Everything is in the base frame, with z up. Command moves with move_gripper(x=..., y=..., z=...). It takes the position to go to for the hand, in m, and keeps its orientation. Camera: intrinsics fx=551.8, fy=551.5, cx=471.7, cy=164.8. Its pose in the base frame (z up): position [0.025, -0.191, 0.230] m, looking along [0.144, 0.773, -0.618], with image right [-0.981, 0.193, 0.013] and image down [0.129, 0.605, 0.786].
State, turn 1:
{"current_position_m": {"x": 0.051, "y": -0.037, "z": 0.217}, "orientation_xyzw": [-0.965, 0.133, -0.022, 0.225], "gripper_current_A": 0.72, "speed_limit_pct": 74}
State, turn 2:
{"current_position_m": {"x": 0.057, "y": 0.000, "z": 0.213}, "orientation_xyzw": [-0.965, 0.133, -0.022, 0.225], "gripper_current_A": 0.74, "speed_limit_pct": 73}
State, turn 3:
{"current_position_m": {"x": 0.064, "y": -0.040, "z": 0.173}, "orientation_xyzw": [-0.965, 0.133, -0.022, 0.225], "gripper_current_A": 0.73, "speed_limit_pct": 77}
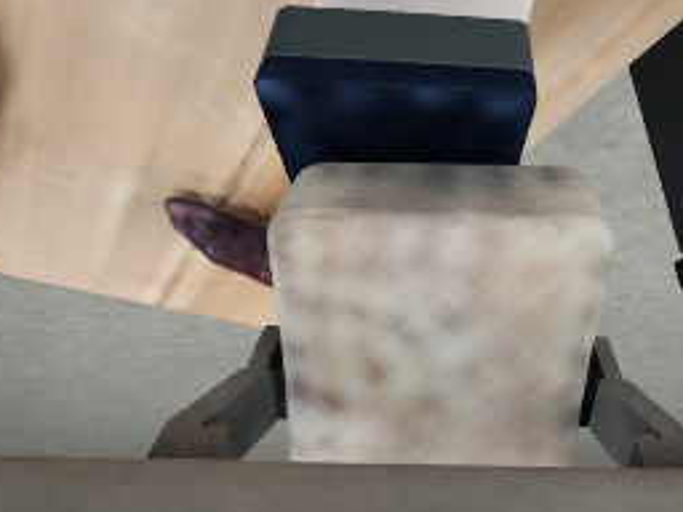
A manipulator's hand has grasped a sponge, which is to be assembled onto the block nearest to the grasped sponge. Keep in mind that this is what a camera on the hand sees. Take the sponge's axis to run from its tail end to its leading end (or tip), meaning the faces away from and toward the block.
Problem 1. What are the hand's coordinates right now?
{"x": 0.064, "y": -0.040, "z": 0.173}
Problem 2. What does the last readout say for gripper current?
0.73 A
